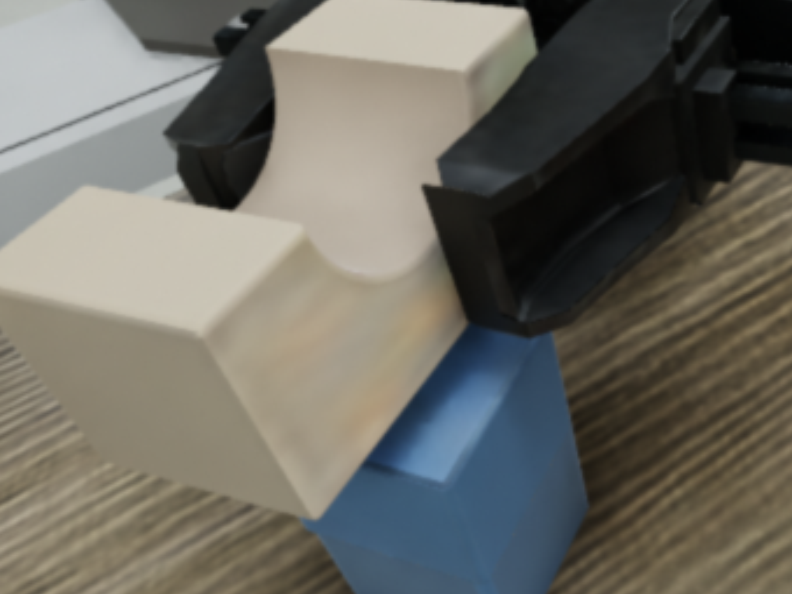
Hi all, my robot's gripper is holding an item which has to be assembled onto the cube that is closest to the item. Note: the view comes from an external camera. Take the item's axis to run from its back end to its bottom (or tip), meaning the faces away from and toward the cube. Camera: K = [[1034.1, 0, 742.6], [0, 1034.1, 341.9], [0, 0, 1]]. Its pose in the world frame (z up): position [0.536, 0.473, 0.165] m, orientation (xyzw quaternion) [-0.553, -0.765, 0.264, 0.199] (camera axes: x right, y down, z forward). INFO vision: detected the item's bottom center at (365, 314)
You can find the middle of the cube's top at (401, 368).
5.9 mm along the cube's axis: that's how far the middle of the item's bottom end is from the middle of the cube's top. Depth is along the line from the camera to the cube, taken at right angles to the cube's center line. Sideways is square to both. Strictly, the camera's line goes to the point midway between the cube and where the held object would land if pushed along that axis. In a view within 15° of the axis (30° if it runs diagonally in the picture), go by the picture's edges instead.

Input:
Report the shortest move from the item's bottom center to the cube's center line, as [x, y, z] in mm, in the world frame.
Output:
[2.8, 5.2, 0.0]

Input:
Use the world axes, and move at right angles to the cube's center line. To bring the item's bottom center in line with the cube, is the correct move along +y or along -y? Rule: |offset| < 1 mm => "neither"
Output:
+y

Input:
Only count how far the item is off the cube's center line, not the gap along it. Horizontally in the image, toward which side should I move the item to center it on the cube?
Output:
The right.

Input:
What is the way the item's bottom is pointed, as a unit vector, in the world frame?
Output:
[0.09, 0.12, -0.99]

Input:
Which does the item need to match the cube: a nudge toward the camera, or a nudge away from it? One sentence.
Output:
It needs a nudge toward the camera.

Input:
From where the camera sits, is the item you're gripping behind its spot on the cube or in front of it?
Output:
Behind

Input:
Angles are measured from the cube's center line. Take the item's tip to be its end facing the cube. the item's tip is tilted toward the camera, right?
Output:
yes

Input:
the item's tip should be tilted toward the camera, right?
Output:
no

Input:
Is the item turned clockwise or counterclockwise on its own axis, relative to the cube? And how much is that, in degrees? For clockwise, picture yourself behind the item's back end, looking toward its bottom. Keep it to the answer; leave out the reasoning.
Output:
1 deg clockwise

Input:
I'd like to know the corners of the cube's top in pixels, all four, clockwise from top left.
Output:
(361, 262), (554, 313), (449, 494), (234, 428)

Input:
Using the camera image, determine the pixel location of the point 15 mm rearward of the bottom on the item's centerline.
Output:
(324, 221)

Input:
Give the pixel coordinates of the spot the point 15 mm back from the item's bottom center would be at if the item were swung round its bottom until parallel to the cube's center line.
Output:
(330, 232)
